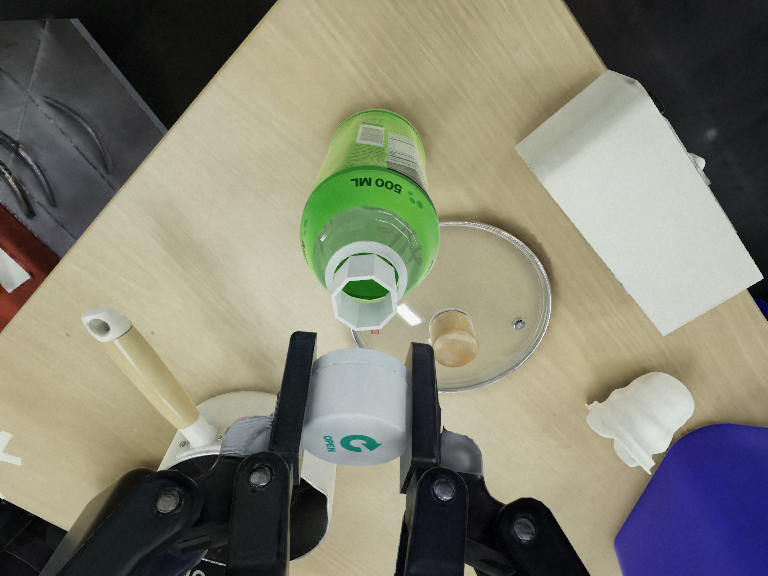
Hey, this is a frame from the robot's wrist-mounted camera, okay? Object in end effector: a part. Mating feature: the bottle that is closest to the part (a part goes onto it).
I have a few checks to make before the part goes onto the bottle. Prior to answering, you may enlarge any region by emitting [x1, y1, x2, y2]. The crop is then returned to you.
[190, 230, 470, 510]
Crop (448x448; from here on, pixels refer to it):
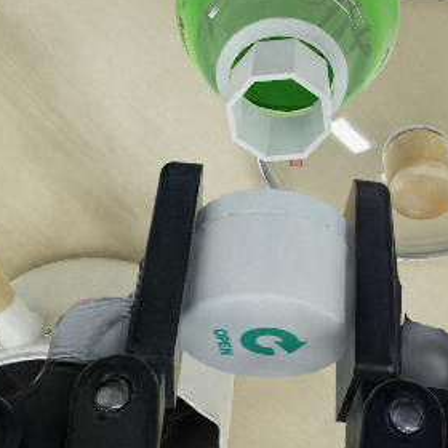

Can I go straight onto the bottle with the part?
Not yet. Swing the part's rear end 17 degrees toward the viewer, pivoting on its leading end. Then push it straight on.
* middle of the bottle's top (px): (279, 119)
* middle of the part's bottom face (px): (271, 235)
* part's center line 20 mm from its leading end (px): (263, 338)
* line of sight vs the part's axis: 57 degrees
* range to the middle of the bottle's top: 17.6 cm
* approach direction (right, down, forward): [0.01, -0.50, 0.87]
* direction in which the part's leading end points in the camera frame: [0.04, -0.72, 0.69]
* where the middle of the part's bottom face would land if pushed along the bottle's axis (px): (280, 122)
